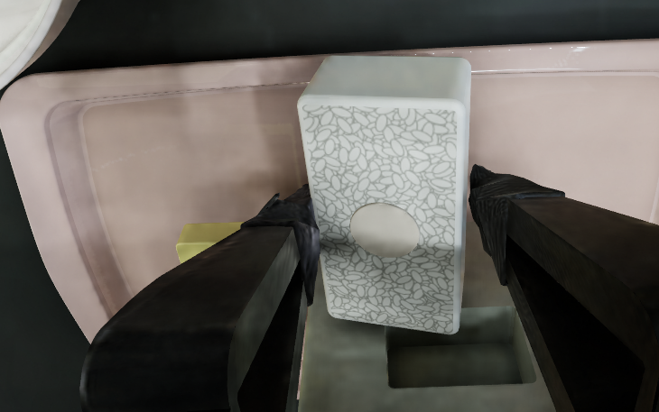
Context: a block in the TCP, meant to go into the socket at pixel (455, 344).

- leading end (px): (398, 296)
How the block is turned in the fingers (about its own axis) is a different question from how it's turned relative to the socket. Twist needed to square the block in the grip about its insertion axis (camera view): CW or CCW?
CCW
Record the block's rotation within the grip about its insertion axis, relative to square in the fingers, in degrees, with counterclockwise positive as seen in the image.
-15°
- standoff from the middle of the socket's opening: 3 mm
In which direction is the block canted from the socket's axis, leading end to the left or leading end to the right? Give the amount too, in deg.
0 deg
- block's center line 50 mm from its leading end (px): (389, 153)
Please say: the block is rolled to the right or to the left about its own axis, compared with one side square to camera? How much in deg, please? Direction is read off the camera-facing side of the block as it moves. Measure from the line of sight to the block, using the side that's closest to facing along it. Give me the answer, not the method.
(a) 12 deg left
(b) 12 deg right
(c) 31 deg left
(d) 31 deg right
a
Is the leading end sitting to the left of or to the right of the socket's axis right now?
left
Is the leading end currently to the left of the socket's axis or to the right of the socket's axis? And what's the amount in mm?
left, 15 mm
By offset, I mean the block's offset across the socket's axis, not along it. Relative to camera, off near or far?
Far
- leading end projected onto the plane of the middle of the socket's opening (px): (399, 303)
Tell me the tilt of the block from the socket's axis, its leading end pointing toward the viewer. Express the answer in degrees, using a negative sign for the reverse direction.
0
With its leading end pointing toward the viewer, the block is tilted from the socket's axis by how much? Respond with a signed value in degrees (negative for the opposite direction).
0
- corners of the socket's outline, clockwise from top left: (383, 311), (515, 305), (538, 383), (387, 388)
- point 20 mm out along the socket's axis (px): (456, 292)
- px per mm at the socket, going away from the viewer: 3.2
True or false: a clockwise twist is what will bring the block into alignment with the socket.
False
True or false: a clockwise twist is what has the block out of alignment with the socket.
True
